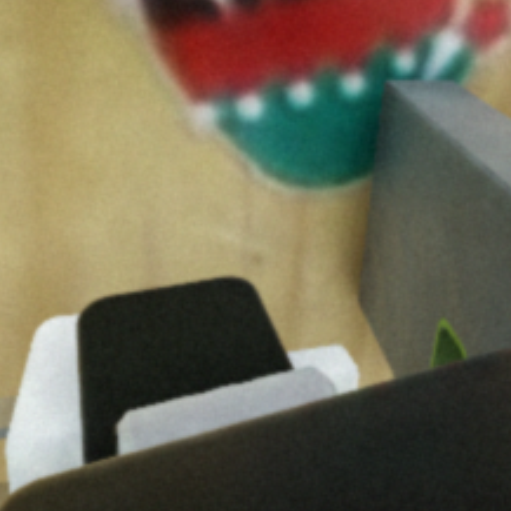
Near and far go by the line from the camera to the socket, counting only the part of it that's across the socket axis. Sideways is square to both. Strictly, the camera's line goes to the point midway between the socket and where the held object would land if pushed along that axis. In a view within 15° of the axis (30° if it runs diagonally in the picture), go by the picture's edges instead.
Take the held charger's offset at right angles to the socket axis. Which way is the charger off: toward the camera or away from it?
Toward the camera, 2 mm.

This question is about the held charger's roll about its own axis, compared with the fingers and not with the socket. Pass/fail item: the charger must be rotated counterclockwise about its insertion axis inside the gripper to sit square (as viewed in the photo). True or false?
False

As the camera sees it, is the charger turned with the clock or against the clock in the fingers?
against

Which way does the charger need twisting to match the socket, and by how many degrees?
Clockwise, 9°

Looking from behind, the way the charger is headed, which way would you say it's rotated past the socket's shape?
Counterclockwise.

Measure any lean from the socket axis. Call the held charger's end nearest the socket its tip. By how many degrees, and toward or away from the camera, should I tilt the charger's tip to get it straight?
4 degrees, toward the camera.

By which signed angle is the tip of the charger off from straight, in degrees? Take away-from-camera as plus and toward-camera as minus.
+4°

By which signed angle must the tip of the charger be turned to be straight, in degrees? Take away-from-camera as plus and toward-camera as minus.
-4°
